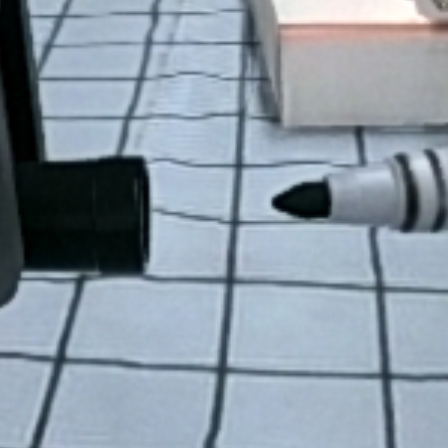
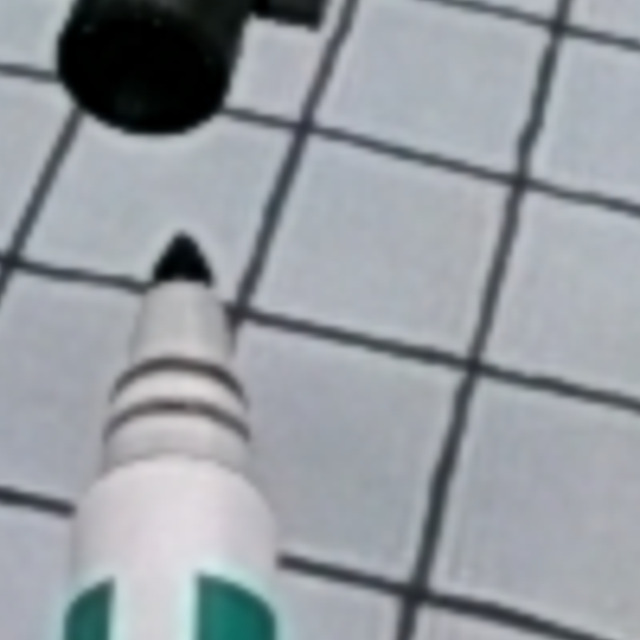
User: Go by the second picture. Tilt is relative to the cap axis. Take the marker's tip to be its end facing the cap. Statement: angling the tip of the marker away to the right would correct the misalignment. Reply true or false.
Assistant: true

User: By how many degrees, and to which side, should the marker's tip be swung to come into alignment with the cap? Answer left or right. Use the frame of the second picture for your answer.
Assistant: 11 degrees, right

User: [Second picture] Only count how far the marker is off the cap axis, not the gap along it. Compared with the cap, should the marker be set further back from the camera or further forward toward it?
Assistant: Further forward

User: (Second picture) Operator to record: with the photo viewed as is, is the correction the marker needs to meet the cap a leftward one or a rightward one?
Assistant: Leftward
